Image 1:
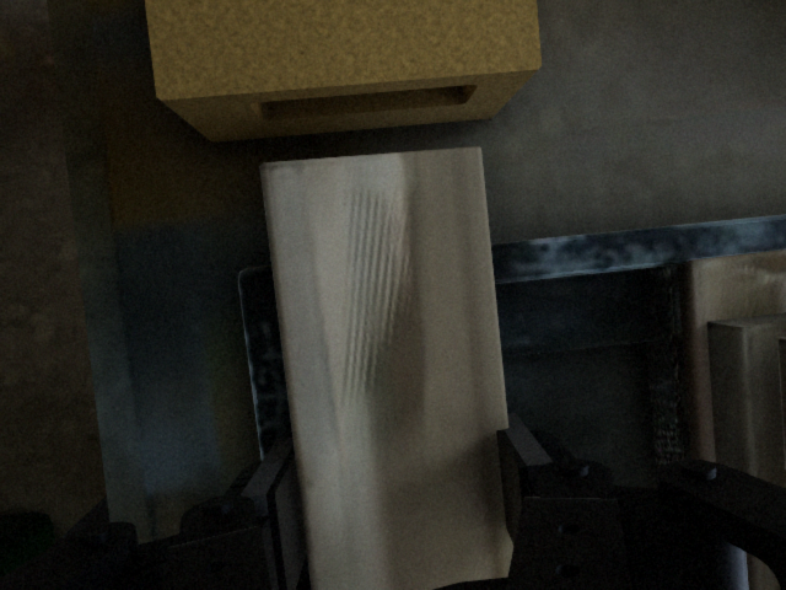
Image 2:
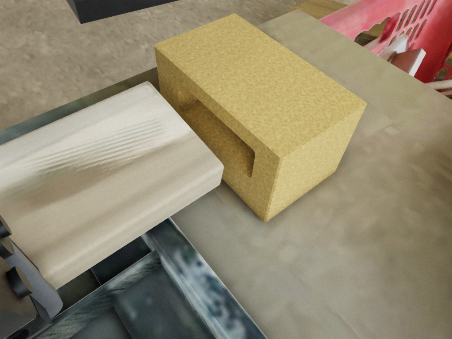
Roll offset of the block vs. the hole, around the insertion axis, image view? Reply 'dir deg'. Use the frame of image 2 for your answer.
cw 7.4
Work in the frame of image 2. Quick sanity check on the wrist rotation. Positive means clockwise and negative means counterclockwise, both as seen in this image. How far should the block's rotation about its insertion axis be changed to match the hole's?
-7.4°
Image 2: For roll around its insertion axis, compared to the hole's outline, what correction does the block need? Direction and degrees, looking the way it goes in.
Counterclockwise 7.4°
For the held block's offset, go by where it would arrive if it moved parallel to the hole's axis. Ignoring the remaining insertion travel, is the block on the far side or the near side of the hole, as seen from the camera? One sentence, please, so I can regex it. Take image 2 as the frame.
It is on the near side.
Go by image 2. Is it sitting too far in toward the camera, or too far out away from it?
Too far in toward the camera
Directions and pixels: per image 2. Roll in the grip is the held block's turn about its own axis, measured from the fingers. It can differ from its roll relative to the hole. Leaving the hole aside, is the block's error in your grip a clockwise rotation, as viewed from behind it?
Yes
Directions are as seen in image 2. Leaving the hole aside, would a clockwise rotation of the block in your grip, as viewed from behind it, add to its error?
Yes
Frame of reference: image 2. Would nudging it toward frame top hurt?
Yes
